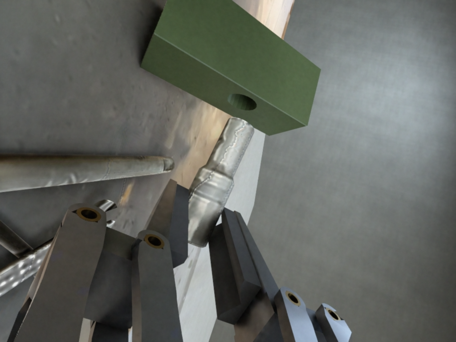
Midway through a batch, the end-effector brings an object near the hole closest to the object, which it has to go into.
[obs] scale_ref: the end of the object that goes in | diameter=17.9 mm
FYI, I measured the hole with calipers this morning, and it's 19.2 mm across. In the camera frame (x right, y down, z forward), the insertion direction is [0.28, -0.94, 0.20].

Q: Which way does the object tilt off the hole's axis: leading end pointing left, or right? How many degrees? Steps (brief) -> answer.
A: Leading end at [241, 124]
50 mm back along its center line: [206, 198]
If it were straight, that would be at [218, 203]
The difference has a component of 12.7 px left
At about 1.73 px/mm, that's 12.7 / 1.73 = 7.3 mm
Its tail end leans asin(7.3 / 50) = 8° that way, so its leading end points right
Final answer: 8 degrees right
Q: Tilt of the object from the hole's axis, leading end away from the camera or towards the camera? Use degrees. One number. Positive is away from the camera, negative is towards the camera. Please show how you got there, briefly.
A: If it were straight, the object would be seen about 68° from end-on
It's seen about 69° from end-on
Its tail end leans 69 - 68 = 1° away from the camera, so its leading end points towards the camera
Final answer: -1
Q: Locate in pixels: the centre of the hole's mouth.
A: [241, 102]
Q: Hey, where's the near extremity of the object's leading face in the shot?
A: [243, 119]
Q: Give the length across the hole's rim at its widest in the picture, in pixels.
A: 31
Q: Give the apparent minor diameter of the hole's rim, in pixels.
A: 14
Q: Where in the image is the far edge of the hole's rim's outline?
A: [240, 109]
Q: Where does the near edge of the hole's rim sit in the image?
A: [243, 94]
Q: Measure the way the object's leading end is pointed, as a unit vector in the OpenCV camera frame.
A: [0.42, -0.89, 0.18]
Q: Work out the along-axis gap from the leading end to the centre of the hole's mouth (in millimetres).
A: 14.4
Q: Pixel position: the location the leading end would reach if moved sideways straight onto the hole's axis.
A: [235, 123]
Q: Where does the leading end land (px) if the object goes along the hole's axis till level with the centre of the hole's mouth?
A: [247, 104]
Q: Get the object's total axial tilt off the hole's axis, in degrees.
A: 8
